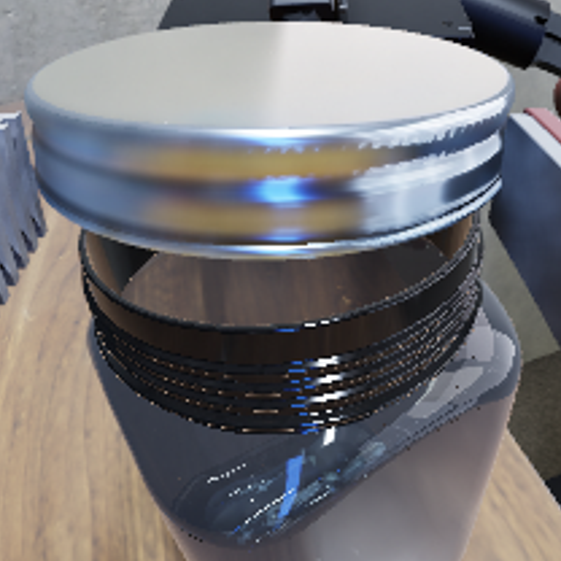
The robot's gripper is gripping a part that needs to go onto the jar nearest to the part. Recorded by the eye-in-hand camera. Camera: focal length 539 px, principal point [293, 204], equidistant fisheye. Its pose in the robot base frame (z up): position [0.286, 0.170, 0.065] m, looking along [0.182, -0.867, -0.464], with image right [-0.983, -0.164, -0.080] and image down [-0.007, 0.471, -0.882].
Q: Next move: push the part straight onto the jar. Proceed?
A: No. Swing the part's tail end 5 degrees to the left, pivoting on its leading end. Then guide it straight on.
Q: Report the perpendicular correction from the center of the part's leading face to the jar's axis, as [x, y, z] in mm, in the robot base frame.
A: [0.3, -0.1, 0.0]
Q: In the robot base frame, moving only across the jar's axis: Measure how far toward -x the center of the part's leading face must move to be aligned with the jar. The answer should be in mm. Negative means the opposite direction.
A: -0.3
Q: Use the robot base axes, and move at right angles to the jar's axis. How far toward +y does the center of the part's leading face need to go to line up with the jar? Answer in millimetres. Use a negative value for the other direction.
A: -0.1
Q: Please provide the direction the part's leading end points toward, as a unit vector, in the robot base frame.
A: [0.08, 0.02, -1.00]
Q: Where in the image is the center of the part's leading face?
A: [271, 138]
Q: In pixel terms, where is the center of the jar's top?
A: [275, 197]
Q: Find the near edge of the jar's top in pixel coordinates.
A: [290, 330]
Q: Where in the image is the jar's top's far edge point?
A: [268, 129]
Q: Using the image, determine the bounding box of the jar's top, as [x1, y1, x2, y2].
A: [76, 128, 480, 330]
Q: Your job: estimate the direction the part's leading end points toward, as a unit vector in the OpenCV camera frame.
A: [0.00, 0.89, 0.46]
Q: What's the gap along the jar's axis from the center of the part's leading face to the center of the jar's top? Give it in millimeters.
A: 11.8 mm
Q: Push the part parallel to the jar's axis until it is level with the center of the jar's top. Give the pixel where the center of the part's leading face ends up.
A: [277, 197]
